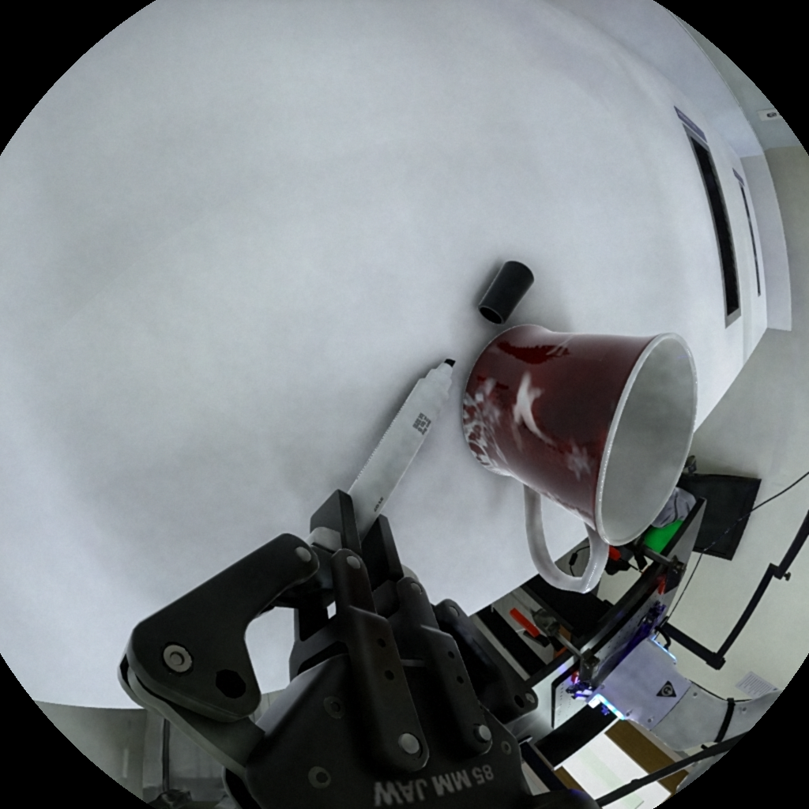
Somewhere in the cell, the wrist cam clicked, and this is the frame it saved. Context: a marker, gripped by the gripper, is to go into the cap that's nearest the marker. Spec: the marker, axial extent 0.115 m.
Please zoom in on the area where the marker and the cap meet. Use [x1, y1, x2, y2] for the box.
[380, 260, 540, 420]
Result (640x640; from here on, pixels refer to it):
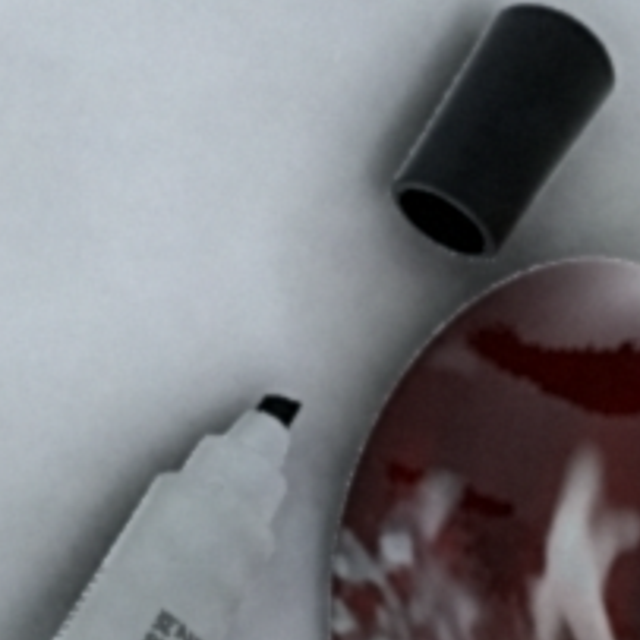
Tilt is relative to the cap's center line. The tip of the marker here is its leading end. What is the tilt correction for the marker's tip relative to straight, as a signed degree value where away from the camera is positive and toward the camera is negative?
-15.4°
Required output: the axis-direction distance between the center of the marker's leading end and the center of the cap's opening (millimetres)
30
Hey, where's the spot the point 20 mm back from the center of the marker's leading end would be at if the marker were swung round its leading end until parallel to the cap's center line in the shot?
(200, 524)
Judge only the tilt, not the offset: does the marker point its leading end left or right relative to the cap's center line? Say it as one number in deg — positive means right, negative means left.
-3.6
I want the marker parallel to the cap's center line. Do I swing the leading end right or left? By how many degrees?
3.6° right
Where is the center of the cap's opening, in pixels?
(443, 221)
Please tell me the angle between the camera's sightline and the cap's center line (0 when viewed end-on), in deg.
66.0
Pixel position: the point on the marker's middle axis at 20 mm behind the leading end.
(215, 520)
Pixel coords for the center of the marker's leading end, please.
(289, 396)
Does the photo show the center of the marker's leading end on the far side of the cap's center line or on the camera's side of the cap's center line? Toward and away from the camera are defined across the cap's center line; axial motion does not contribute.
far side
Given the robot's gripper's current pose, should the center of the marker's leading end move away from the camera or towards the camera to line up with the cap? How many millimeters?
4 mm towards
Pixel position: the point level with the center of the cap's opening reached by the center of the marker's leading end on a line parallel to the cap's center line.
(413, 216)
